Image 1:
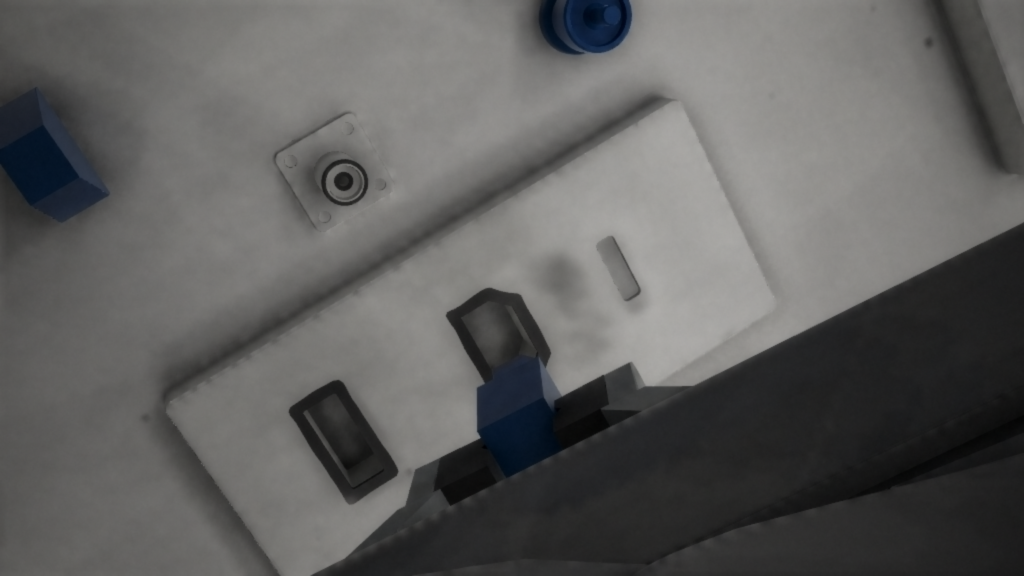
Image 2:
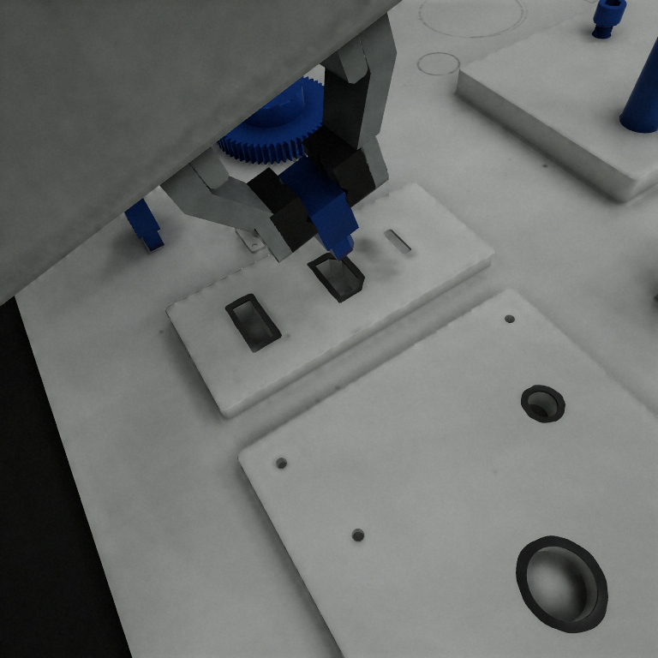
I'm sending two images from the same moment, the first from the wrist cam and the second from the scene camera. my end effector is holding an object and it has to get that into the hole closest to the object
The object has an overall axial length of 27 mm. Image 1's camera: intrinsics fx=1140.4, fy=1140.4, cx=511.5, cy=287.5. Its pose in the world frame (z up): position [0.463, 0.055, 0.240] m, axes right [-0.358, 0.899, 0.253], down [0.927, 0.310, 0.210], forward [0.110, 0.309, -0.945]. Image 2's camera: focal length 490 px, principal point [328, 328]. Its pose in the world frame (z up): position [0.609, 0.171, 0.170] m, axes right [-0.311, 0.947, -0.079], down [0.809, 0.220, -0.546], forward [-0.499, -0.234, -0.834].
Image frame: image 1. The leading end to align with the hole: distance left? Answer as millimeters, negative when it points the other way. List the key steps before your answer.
Leading end at [534, 396], hole at [504, 343]
Gap along the axis ≈ 23.1 mm
Pushed straight in, it lands at [502, 362]
Its miss has a component of 1.4 px left
Scale that way ≈ 4.86 px/mm
Offset = 1.4 / 4.86 = 0.3 mm
Final answer: -0.3
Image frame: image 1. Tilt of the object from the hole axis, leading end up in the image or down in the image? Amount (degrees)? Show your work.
Leading end at [534, 396]
20 mm back along its center line: [539, 446]
If it were straight, that would be at [567, 433]
The difference has a component of 12.4 px down in the image
At about 5.76 px/mm, that's 12.4 / 5.76 = 2.2 mm
Its tail end leans asin(2.2 / 20) = 6° that way, so its leading end points up in the image
Final answer: Up, 6°
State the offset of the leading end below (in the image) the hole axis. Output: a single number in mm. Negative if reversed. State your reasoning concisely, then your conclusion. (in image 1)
Leading end at [534, 396], hole at [504, 343]
Gap along the axis ≈ 23.1 mm
Pushed straight in, it lands at [502, 362]
Its miss has a component of 19.0 px down in the image
Scale that way ≈ 4.83 px/mm
Offset = 19.0 / 4.83 = 3.9 mm
Final answer: 3.9
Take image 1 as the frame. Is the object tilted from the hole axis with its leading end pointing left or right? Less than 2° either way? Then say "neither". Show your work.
Leading end at [534, 396]
20 mm back along its center line: [539, 446]
If it were straight, that would be at [567, 433]
The difference has a component of 26.4 px left
At about 5.85 px/mm, that's 26.4 / 5.85 = 4.5 mm
Its tail end leans asin(4.5 / 20) = 13° that way, so its leading end points right
Final answer: Right
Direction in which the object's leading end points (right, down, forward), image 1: [-0.03, -0.32, 0.95]
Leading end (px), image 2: [334, 239]
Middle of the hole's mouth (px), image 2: [338, 274]
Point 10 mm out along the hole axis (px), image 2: [336, 256]
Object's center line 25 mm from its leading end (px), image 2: [309, 189]
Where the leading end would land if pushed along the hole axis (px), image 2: [338, 282]
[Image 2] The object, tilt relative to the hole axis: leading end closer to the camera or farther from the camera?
Farther
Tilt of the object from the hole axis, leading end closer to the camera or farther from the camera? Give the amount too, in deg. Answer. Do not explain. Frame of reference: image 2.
Farther, 6°
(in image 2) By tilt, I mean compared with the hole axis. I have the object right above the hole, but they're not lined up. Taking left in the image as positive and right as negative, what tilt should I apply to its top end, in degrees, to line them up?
-13°
